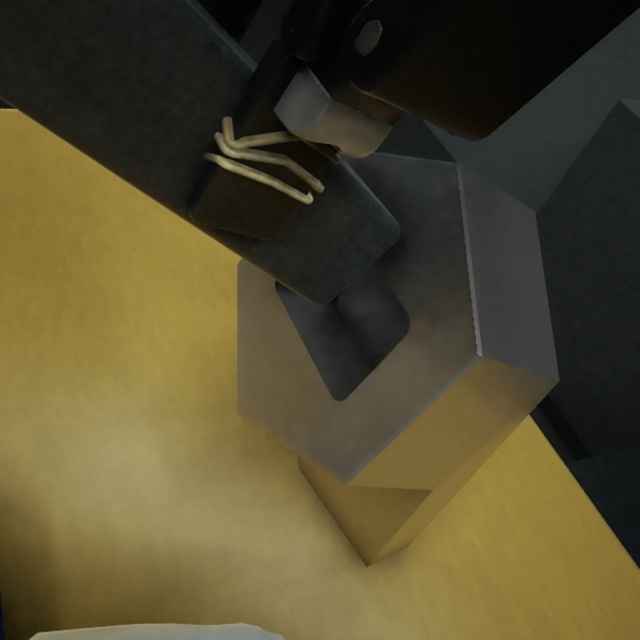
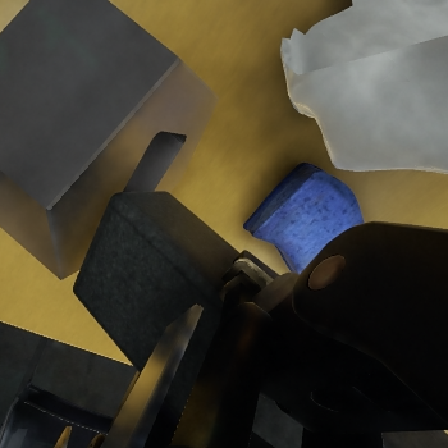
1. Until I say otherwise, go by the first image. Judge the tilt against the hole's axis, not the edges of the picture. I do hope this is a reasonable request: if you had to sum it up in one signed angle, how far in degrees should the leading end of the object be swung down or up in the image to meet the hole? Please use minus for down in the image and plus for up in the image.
+10°

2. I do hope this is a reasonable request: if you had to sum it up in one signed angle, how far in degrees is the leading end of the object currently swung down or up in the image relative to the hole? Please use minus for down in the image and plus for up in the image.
-10°

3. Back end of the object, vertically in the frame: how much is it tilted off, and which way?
10°, up

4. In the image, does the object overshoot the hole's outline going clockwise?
No.

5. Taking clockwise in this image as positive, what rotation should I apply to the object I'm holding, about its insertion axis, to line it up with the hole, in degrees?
+2°

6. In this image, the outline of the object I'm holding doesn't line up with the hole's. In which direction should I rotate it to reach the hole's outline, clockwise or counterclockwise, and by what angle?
Clockwise, 2°.

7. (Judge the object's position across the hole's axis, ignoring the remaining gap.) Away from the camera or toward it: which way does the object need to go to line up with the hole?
toward

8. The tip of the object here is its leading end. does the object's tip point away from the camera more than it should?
yes

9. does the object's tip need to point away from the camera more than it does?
no

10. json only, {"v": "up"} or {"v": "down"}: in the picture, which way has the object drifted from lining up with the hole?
{"v": "up"}
